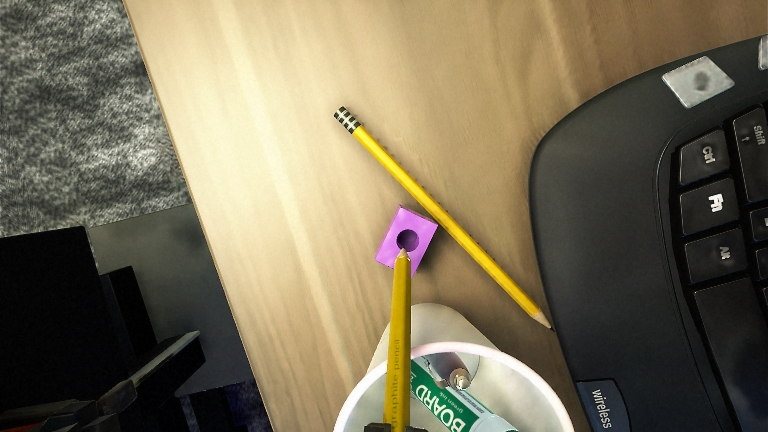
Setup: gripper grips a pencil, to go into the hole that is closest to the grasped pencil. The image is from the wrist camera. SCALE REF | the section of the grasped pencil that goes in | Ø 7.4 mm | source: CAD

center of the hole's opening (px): (407, 240)
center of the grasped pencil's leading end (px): (403, 246)
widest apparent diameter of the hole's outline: 23 px
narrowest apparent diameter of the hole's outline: 23 px
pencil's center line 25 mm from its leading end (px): (402, 272)
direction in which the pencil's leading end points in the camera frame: [0.06, -0.39, 0.92]
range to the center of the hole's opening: 24.0 cm
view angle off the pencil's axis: 27°
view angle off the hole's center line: 8°

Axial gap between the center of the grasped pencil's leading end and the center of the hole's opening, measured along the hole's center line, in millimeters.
Unclear when looking along the axis: about 6 to 31 mm. A look from the side would help.
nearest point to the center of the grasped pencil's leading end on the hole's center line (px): (409, 246)
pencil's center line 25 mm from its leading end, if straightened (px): (405, 254)
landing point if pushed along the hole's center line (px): (402, 240)

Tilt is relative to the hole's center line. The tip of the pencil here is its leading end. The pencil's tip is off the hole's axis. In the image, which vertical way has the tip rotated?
Up

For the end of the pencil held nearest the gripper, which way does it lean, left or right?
left

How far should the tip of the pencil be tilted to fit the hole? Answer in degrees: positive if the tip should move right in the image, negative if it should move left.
-3°
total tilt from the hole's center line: 19°
